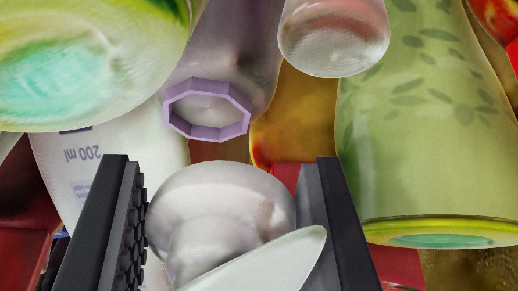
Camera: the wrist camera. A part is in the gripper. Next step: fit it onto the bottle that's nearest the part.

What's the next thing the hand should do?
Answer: Tilt the part's rear end 20° away from the camera, pivoting on its leading end. Move the part 0.0075 m left and 0.0140 m away from the camera. Then slide it straight on.

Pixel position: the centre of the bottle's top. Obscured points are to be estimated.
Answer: (206, 118)

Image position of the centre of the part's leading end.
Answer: (225, 211)

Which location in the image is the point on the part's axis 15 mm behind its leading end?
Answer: (219, 270)

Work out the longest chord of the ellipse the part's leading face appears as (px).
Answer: 143 px

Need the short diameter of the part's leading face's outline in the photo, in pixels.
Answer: 99 px

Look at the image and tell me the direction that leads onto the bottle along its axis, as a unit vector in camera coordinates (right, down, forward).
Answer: [0.04, -0.82, 0.57]

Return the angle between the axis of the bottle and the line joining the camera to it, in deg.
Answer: 55°

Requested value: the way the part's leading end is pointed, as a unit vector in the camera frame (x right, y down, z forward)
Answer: [0.01, -0.58, 0.82]

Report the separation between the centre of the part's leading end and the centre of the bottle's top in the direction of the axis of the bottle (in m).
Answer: 0.0338 m

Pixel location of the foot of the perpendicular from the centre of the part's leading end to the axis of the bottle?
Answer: (190, 231)

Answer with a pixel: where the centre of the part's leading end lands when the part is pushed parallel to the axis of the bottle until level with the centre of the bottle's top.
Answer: (237, 91)
